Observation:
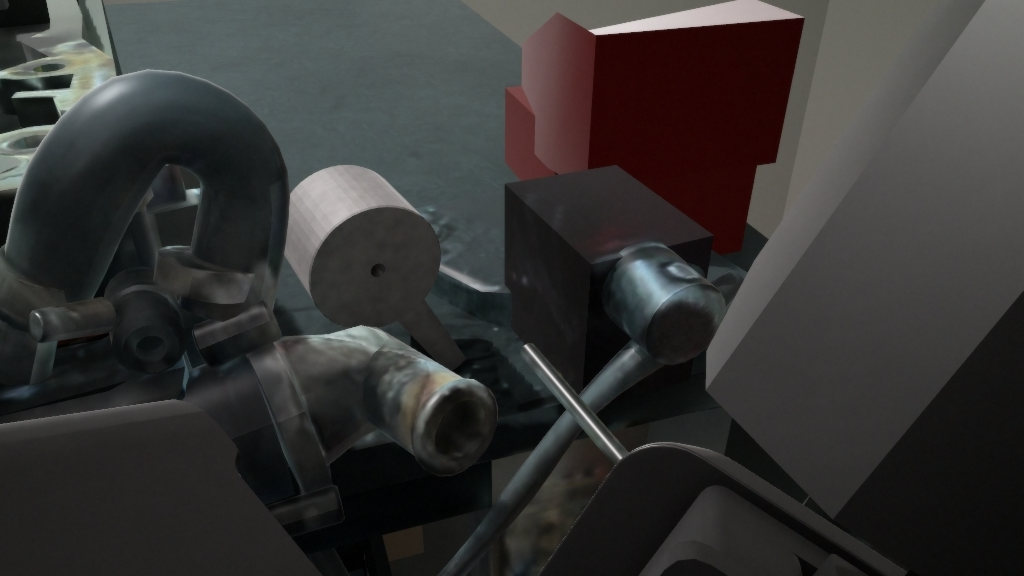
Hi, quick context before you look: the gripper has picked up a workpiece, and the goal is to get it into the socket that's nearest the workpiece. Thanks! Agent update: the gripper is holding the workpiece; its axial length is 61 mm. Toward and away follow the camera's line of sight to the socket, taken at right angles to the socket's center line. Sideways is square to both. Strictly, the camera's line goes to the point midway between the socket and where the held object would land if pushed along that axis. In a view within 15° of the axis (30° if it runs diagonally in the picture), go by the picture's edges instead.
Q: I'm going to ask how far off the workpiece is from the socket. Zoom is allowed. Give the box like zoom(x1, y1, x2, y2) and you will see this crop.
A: zoom(340, 90, 670, 420)
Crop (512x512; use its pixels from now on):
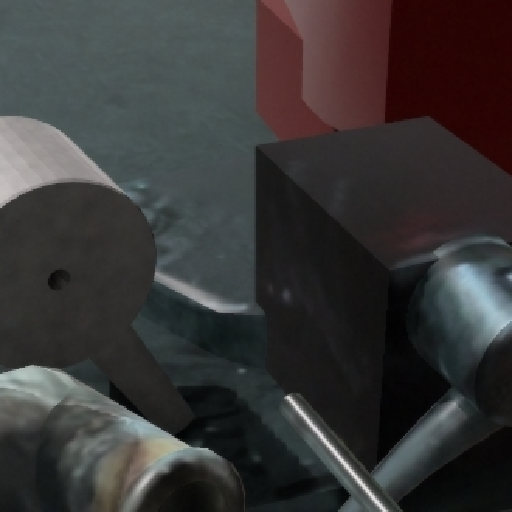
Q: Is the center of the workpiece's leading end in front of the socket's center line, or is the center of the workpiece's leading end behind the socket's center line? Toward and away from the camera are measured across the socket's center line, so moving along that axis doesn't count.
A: in front
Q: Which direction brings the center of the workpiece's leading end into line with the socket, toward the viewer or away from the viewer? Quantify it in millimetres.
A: away, 8 mm
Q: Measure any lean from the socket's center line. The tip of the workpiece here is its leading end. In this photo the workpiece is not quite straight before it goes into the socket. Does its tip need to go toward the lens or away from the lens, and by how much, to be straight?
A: Away from the lens, 5°
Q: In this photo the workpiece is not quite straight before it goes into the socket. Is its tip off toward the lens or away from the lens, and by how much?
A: Toward the lens, 5°
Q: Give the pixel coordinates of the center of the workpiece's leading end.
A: (289, 401)
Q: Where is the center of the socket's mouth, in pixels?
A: (59, 279)
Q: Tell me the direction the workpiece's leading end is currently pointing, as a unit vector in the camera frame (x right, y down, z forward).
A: [-0.50, -0.54, 0.67]
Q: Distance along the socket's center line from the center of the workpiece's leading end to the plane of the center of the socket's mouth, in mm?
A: 80 mm
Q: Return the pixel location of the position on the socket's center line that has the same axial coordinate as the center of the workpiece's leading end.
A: (234, 496)
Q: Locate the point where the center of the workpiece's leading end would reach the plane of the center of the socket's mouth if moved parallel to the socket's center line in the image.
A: (98, 203)
